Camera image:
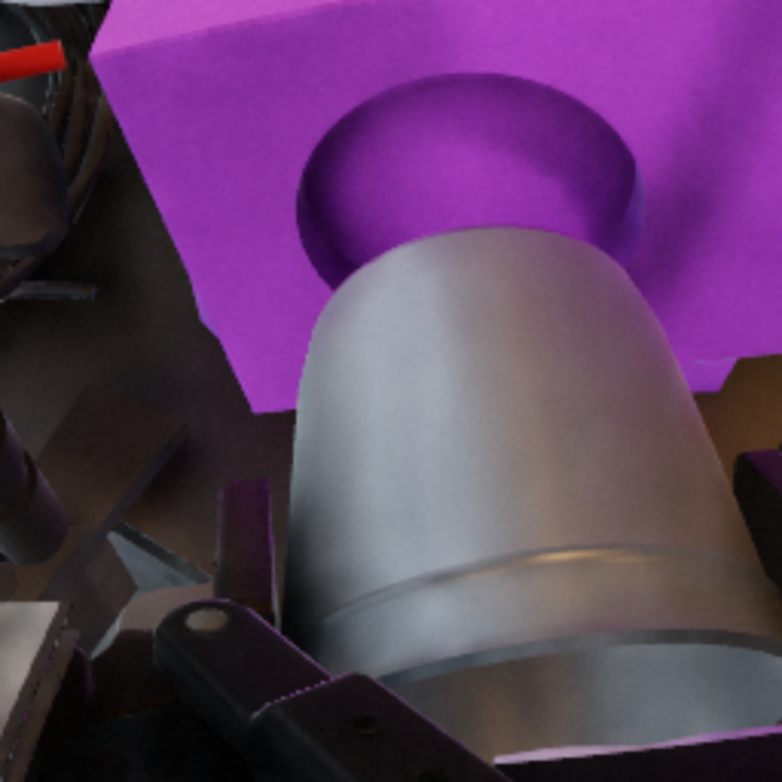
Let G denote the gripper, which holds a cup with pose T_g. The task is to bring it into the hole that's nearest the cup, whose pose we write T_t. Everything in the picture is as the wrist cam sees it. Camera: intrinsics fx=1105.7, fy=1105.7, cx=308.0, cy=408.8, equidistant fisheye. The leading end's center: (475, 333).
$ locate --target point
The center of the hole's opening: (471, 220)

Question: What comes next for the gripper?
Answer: Tilt the cup's tail end 6.9° left and 6.9° to the near side, pivoting on its leading end. Move the cup 3.0 mm to the near side. Then slide it straight in.
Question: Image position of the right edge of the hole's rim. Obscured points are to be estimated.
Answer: (645, 216)
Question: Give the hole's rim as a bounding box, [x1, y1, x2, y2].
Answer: [295, 73, 645, 340]
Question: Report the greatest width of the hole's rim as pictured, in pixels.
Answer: 350 px
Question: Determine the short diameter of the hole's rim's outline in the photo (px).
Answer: 267 px
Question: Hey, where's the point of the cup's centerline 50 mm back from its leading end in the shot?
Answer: (520, 600)
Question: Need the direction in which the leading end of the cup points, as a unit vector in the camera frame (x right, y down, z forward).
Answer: [-0.05, -0.83, 0.56]
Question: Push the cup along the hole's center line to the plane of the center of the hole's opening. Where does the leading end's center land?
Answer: (472, 232)
